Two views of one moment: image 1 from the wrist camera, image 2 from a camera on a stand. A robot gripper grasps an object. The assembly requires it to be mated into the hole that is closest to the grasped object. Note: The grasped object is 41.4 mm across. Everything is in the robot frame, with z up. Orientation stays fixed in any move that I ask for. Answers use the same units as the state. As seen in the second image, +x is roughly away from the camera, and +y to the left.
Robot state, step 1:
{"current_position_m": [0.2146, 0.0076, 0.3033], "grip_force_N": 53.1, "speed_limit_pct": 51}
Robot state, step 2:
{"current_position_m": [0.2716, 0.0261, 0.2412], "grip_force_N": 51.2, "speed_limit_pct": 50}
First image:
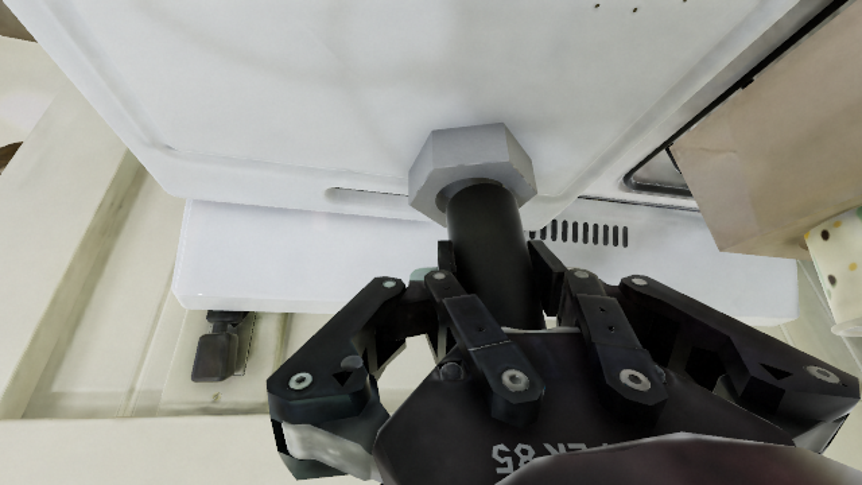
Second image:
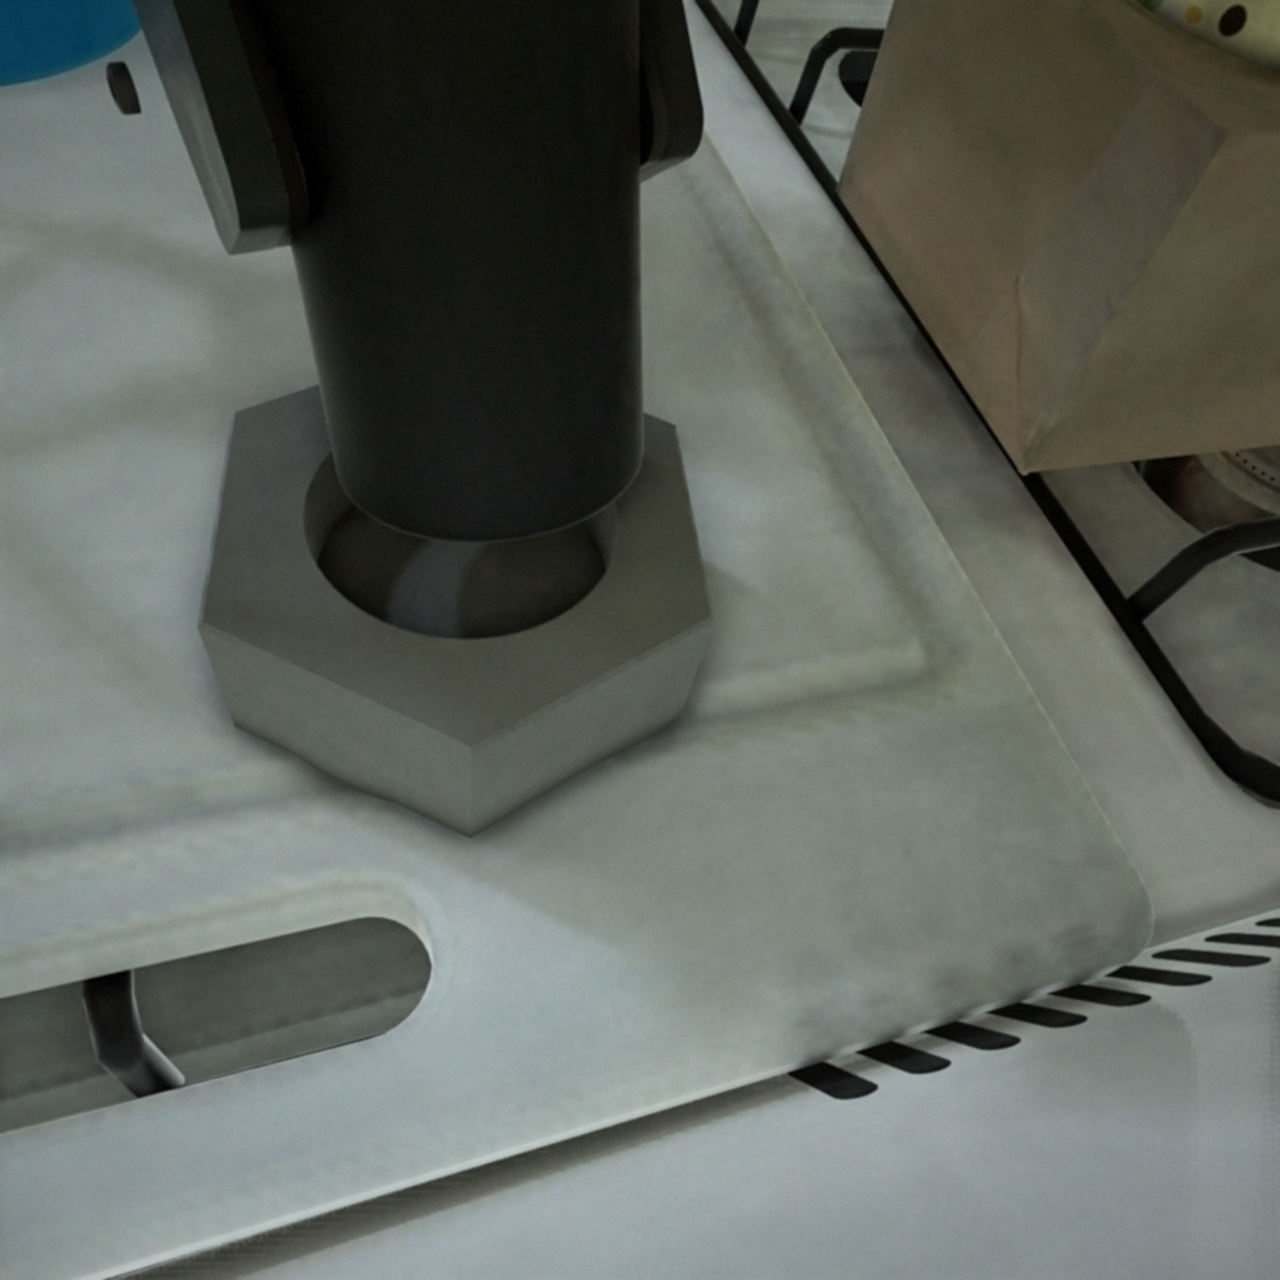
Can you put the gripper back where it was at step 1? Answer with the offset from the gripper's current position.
[-0.0570, -0.0185, 0.0621]
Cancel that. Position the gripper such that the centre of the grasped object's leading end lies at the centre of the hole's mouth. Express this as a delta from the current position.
[-0.0032, 0.0034, -0.0072]
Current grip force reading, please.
51.2 N
